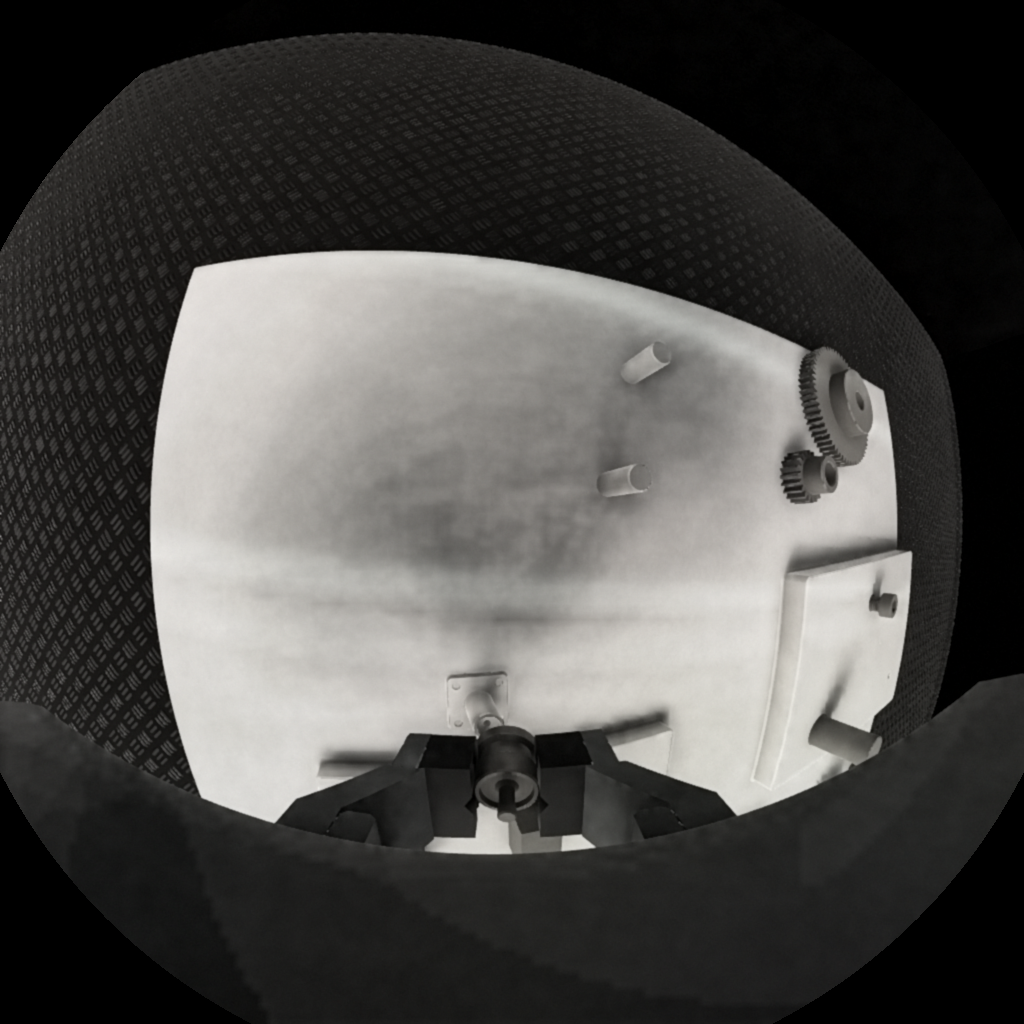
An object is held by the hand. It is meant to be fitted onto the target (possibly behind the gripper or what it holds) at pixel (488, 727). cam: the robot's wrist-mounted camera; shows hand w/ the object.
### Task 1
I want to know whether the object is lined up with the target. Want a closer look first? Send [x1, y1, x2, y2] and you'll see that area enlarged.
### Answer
[430, 670, 580, 820]
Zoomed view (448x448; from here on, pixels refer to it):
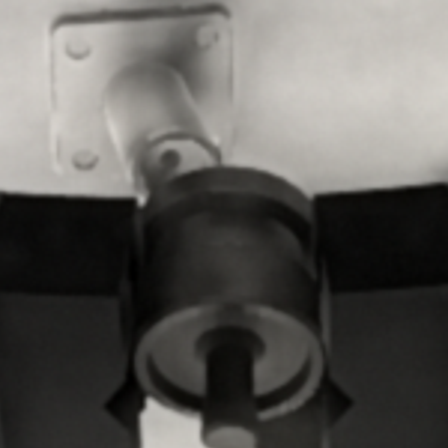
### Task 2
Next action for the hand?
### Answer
Tilt the object's back end 15 deg right and 3 deg toward the camera, pivoting on its leading end. Shift the object 0.17 cm left and 0.08 cm toward the camera. Then guide it straight on.
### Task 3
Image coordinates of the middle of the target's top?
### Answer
[175, 170]
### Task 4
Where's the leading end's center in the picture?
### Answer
[228, 233]
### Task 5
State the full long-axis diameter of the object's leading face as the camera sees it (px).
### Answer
190 px
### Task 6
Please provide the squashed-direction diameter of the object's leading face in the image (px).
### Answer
137 px
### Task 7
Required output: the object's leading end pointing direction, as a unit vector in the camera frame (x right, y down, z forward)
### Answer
[-0.02, -0.10, 0.99]
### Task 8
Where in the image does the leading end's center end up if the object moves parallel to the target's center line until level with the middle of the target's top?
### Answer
[197, 169]
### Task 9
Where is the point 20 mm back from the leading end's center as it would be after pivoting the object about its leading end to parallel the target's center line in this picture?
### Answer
[303, 382]
